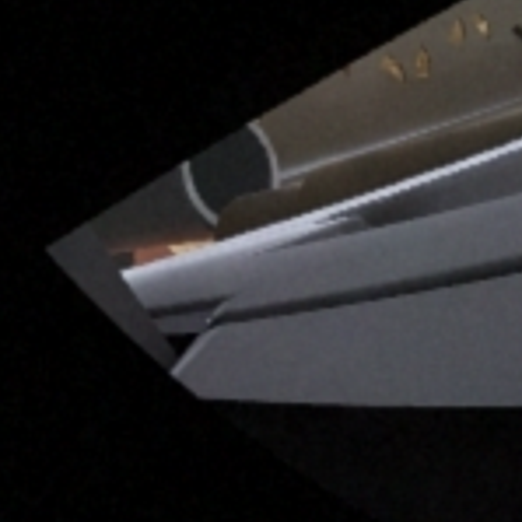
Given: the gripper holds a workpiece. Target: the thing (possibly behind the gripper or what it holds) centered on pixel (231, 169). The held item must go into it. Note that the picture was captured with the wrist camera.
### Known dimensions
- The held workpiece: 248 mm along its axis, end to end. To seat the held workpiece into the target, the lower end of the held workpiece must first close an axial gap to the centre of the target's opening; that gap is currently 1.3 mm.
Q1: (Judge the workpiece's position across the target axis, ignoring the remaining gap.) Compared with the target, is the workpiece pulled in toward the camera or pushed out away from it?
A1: Pulled in
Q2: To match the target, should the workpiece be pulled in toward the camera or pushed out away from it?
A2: Pushed out
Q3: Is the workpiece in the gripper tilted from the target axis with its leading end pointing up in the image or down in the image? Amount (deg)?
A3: 1° up
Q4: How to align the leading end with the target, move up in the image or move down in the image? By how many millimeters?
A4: 11 mm up
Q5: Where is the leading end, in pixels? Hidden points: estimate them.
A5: (251, 244)
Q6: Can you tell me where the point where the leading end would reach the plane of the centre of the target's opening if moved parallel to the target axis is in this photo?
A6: (244, 246)
